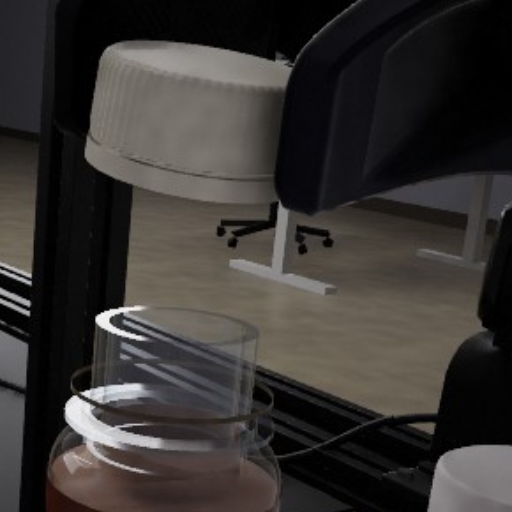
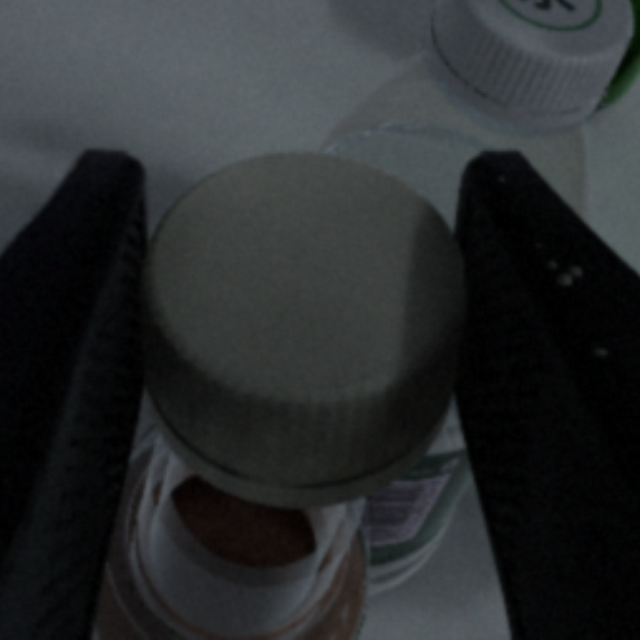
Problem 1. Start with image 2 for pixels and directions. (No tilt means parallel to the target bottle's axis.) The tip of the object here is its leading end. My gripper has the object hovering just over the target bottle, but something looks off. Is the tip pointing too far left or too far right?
Too far right.
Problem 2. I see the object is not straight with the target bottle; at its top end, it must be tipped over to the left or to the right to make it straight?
It must be tipped to the right.
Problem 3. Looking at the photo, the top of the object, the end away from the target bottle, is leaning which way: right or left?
left
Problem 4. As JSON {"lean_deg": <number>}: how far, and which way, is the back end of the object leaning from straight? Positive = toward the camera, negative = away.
{"lean_deg": -2.4}
